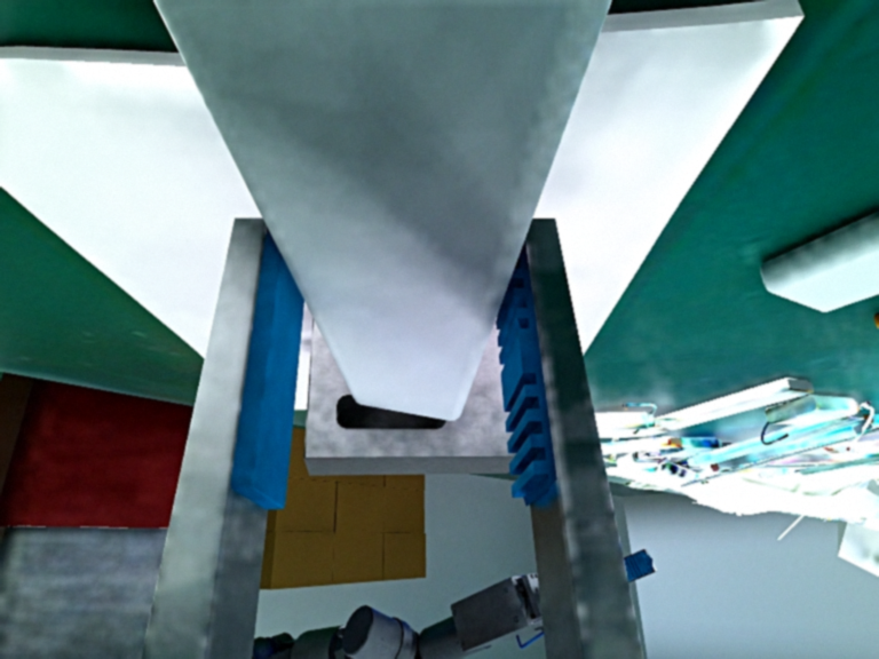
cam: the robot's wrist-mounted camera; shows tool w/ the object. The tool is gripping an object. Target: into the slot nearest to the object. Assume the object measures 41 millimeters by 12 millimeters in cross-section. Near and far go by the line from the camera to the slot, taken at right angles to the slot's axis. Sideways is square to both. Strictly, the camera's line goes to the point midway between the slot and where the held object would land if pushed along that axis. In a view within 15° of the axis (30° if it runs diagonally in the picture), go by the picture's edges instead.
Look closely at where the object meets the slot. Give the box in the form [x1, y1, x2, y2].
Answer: [200, 120, 610, 530]
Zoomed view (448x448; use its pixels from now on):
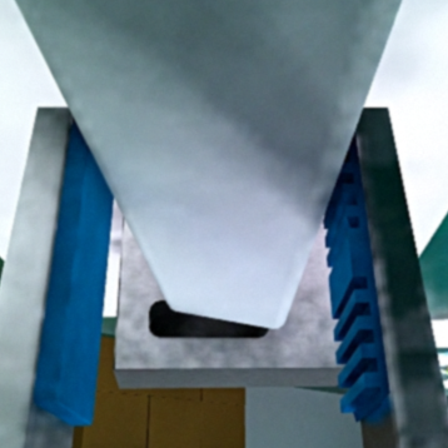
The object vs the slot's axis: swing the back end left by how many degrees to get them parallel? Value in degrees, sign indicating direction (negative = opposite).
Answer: -7
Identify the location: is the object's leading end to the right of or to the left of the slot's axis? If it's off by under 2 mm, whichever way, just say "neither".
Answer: right
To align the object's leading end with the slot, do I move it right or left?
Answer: left
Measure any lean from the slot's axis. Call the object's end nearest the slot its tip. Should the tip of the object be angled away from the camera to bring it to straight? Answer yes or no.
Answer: no
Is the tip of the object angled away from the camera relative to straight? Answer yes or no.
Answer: yes
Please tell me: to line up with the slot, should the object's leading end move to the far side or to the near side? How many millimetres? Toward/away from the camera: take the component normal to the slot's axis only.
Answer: near side, 5.2 mm
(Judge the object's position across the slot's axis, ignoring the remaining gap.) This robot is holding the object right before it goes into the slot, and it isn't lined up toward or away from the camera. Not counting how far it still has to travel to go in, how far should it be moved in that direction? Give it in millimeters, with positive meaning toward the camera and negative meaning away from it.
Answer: +5.2 mm
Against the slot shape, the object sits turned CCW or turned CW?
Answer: CW
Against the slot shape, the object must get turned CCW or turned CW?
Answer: CCW
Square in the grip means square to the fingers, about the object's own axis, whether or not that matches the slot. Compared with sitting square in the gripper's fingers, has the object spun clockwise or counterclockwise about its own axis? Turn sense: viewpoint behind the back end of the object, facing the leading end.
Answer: clockwise
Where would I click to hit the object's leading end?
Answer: (227, 302)
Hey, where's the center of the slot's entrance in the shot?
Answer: (210, 319)
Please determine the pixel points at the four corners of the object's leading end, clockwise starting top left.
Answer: (172, 275), (289, 296), (284, 330), (164, 309)
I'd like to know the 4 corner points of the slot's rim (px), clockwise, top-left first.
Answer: (149, 299), (268, 301), (269, 338), (147, 337)
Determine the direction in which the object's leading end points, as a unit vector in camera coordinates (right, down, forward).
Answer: [-0.04, 0.35, 0.93]
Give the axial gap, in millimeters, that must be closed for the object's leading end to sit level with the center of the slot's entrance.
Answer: Unclear when looking along the axis: about 0 to 22 mm. A side view would help.
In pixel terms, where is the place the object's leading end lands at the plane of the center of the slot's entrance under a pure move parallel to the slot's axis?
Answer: (224, 309)
